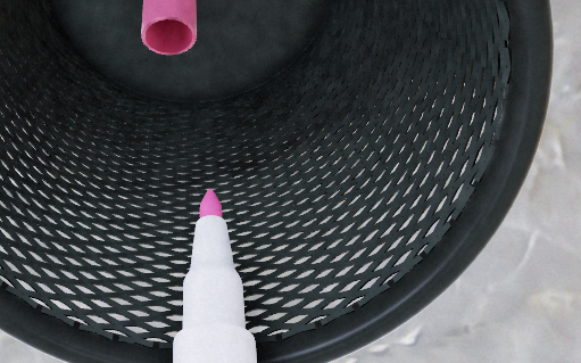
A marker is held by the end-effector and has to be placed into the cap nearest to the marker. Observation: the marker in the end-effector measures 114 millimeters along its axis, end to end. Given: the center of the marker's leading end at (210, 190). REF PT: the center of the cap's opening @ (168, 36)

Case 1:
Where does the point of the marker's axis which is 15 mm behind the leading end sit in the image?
(212, 277)

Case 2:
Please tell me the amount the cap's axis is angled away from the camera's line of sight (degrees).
46

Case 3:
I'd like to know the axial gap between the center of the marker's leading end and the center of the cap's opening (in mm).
34

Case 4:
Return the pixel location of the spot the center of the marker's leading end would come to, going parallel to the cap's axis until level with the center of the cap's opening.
(205, 36)

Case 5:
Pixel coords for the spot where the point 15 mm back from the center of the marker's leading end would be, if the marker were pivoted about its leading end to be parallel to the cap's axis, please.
(213, 281)

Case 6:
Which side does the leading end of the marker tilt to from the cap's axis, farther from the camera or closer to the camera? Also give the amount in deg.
5 deg farther

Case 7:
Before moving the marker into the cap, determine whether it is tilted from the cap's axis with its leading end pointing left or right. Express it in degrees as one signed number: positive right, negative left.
0

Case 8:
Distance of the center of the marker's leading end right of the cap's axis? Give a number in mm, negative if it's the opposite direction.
7

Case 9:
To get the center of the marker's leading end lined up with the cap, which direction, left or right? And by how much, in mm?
7 mm left

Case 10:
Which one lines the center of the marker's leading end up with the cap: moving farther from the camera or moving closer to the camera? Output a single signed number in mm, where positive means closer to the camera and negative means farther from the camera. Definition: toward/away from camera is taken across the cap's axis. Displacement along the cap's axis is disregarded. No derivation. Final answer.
0

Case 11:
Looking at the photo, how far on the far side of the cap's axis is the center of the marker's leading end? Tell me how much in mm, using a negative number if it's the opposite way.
0
